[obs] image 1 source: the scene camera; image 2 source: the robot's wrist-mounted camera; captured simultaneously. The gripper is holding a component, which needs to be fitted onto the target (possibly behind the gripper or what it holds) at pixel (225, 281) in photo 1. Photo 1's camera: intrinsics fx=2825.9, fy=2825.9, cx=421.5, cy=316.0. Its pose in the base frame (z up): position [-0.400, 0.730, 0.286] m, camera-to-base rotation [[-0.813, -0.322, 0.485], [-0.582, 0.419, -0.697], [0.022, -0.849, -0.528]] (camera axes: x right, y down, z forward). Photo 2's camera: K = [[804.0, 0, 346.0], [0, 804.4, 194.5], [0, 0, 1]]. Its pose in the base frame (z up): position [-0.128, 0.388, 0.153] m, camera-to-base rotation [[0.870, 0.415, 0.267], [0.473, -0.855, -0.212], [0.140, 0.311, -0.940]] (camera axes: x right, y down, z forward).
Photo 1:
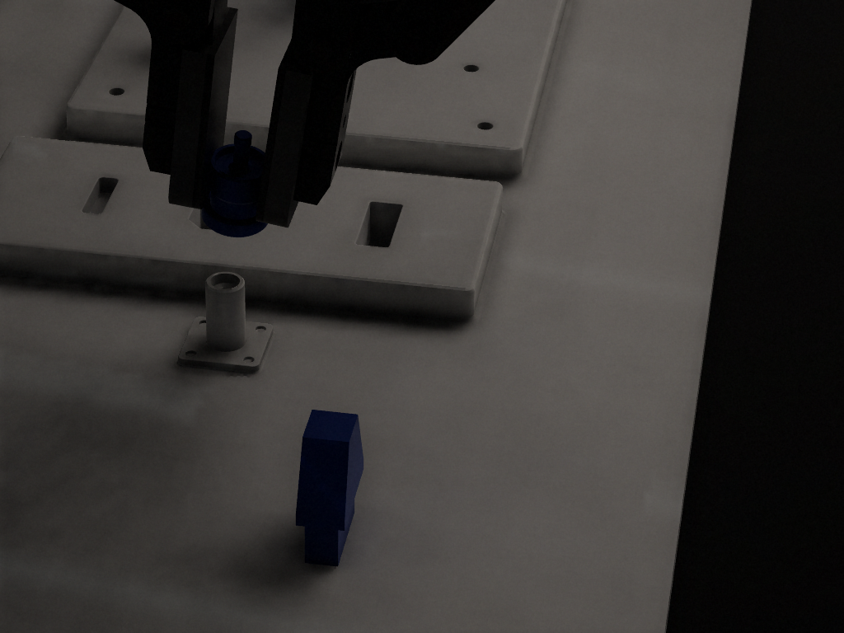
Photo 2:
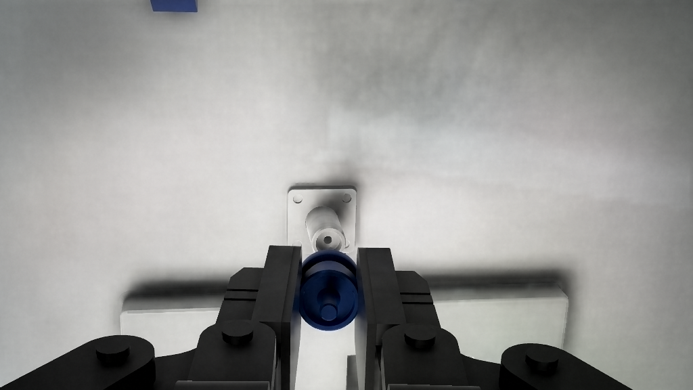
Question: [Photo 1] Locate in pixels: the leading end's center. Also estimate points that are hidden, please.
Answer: (235, 217)
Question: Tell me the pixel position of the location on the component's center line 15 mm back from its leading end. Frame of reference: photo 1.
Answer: (240, 160)
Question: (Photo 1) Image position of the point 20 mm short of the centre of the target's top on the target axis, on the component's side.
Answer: (223, 198)
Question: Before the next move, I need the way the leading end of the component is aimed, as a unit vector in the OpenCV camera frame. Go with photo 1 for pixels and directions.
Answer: [-0.12, 0.76, 0.64]
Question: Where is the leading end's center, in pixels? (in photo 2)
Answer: (328, 280)
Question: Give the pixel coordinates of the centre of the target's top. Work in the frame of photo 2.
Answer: (328, 243)
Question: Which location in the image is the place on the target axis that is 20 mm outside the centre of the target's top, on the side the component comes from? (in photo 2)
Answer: (340, 277)
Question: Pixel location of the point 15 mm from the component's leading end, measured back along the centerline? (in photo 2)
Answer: (328, 301)
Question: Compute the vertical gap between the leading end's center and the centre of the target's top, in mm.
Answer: 13.8
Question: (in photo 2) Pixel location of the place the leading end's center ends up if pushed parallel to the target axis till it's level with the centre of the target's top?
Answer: (321, 256)
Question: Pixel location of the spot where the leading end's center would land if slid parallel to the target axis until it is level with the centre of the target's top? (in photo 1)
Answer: (236, 274)
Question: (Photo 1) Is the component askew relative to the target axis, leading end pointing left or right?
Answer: Left
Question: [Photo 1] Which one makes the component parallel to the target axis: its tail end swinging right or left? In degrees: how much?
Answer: 5° left
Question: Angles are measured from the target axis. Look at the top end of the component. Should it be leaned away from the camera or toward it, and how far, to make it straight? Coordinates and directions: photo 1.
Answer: Away from the camera, 9 degrees
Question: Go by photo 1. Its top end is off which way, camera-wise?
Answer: Toward the camera.
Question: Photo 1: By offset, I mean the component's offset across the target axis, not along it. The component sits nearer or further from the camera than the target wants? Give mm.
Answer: Further, 2.8 mm.
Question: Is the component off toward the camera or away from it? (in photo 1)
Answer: away
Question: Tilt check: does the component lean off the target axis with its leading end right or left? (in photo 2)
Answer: Right
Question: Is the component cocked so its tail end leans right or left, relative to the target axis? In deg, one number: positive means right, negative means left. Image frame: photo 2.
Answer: -4
